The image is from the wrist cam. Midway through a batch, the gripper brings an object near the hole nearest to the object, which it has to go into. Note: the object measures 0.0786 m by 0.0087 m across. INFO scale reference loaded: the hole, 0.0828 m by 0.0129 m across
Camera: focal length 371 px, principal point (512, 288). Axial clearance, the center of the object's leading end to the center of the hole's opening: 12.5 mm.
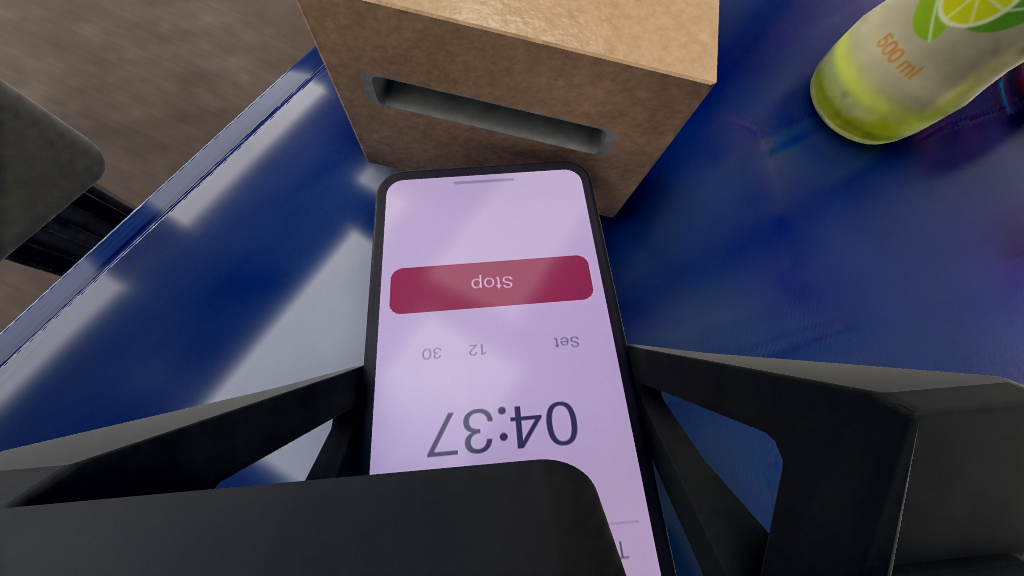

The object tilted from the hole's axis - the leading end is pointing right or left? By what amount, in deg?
left, 14 deg
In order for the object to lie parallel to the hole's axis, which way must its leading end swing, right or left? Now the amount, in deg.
right, 14 deg
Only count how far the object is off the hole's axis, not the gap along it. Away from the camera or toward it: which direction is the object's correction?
Toward the camera.
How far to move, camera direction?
14.3 mm toward the camera.
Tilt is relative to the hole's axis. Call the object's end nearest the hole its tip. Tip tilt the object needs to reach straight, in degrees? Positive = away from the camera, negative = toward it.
-9°
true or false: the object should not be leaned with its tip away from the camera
true
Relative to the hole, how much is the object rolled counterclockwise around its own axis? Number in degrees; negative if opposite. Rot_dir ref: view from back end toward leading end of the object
+6
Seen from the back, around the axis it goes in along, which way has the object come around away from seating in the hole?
Counterclockwise
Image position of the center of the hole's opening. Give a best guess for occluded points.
(489, 117)
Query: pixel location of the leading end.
(484, 171)
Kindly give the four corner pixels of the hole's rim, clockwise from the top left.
(369, 74), (609, 131), (597, 154), (378, 104)
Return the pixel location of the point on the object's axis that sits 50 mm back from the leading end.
(492, 291)
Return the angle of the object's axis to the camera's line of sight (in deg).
49 deg
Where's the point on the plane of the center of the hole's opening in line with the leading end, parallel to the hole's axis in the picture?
(490, 144)
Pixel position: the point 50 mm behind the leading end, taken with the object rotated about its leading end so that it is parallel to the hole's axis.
(452, 294)
